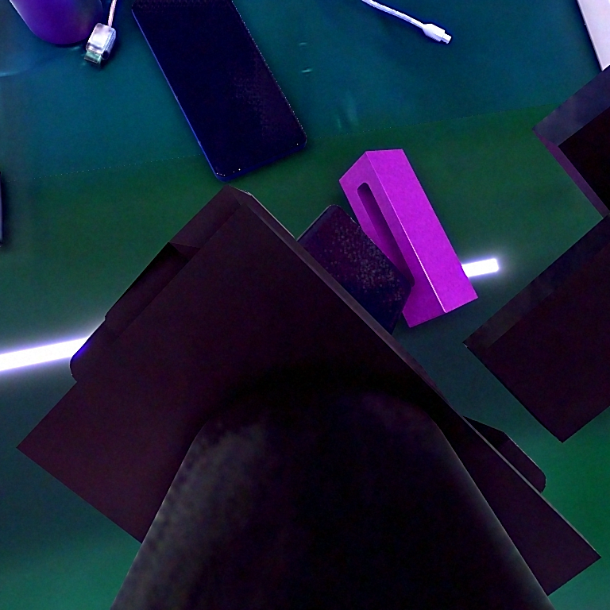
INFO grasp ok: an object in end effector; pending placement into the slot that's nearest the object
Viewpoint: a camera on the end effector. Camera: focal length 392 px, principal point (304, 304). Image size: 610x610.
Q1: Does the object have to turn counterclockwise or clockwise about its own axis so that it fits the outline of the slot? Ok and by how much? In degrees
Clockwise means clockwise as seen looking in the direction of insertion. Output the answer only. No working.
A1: Clockwise, 1°
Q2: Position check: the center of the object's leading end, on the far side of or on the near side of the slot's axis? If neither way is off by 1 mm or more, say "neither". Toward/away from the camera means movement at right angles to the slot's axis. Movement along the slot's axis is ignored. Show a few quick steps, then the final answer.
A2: Leading end at (371, 246), slot at (385, 235)
Gap along the axis ≈ 18.1 mm
Pushed straight in, it lands at (391, 241)
Its miss has a component of 4.2 px to the near side
Scale that way ≈ 1.2 px/mm
Offset = 4.2 / 1.2 = 3.5 mm
So: Near side
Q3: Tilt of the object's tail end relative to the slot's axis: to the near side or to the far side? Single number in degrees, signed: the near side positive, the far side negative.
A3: 16
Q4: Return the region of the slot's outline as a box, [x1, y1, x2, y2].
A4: [357, 183, 414, 288]
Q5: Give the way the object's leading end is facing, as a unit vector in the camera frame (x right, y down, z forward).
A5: [0.44, -0.59, 0.67]
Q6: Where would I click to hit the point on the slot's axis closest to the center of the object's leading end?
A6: (366, 240)
